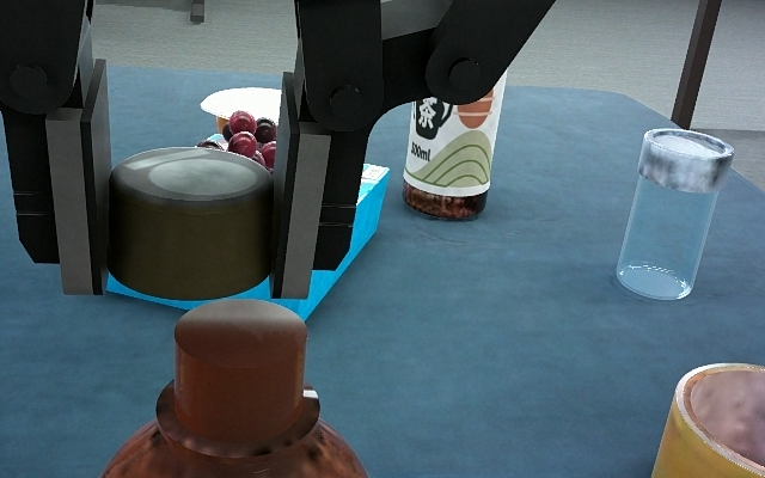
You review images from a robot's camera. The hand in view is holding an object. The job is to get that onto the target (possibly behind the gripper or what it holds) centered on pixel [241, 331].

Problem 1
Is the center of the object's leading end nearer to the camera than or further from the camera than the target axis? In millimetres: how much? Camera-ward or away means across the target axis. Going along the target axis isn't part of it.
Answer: 7.1 mm further
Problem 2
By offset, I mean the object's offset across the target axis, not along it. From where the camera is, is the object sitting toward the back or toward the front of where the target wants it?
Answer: back
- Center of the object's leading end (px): (191, 261)
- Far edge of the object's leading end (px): (193, 226)
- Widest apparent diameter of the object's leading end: 167 px
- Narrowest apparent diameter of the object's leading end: 75 px
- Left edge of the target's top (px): (173, 331)
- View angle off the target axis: 58°
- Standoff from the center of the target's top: 11.1 mm
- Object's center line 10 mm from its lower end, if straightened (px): (191, 213)
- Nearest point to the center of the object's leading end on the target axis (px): (243, 279)
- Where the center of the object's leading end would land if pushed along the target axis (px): (191, 311)
